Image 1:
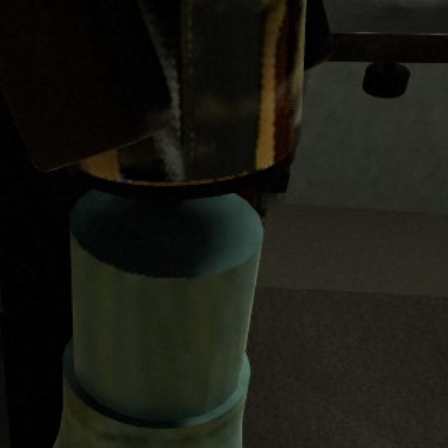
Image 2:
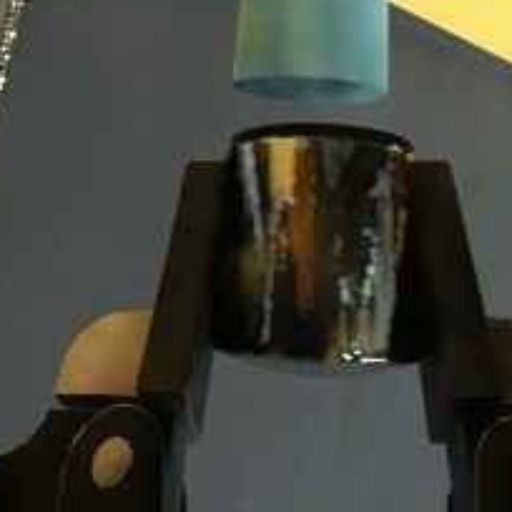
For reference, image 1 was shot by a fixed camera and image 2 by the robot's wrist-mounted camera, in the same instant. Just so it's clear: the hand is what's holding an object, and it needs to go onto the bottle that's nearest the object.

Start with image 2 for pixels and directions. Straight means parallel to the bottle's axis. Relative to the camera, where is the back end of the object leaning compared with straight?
Toward the camera
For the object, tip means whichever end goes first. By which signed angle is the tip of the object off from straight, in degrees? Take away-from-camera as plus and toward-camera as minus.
+10°
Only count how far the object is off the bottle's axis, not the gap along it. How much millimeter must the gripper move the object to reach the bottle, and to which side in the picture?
2.8 mm to the left
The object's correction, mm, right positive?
-2.8 mm
